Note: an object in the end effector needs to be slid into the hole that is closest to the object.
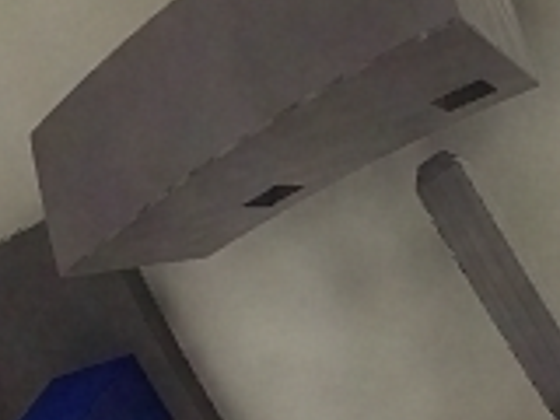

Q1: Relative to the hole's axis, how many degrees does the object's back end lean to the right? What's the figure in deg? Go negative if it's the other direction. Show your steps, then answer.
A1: Leading end at (433, 159)
30 mm back along its center line: (522, 306)
If it were straight, that would be at (491, 322)
The difference has a component of 34.3 px to the right
At about 5.9 px/mm, that's 34.3 / 5.9 = 5.8 mm
Its back end leans asin(5.8 / 30) = 11° that way, so its leading end points to the left
Final answer: 11

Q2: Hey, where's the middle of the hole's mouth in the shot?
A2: (464, 96)

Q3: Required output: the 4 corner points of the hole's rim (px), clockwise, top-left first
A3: (428, 103), (481, 78), (498, 90), (449, 112)

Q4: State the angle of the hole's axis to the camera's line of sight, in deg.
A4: 72 degrees

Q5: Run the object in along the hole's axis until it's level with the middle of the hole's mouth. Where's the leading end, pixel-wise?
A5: (419, 117)
